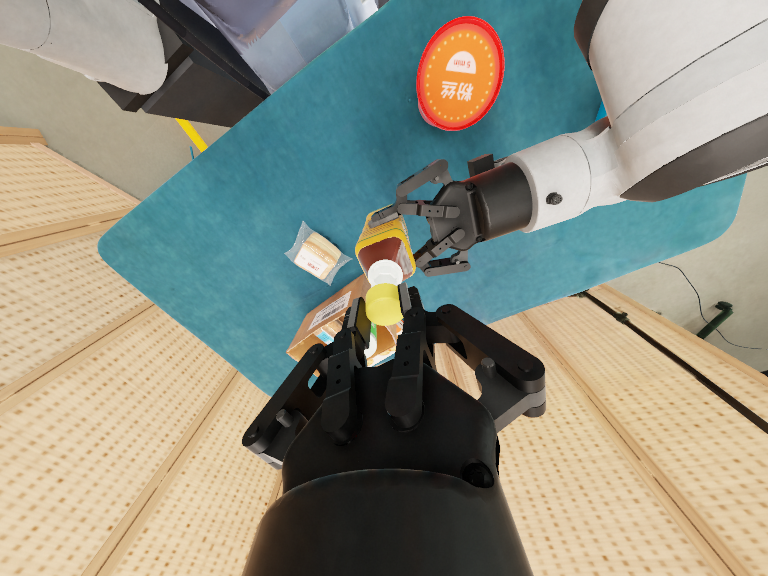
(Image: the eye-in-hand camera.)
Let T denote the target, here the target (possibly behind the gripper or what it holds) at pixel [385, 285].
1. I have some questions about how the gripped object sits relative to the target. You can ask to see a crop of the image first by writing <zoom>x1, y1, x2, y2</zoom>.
<zoom>330, 250, 430, 350</zoom>
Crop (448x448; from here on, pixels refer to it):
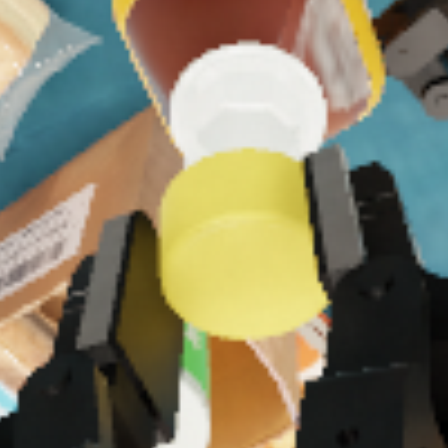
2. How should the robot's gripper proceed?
Swing the gripped object's back end 4° left and 9° closer to the camera, pivoting on its leading end. Move the gripped object 2.0 mm closer to the camera. Then push it straight on.
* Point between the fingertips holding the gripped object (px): [240, 244]
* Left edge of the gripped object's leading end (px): [160, 215]
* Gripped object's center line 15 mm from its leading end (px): [249, 272]
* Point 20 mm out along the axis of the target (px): [245, 212]
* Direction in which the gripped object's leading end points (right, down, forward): [-0.05, -0.64, 0.77]
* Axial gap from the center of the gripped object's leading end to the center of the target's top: 17.3 mm
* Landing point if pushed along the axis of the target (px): [246, 166]
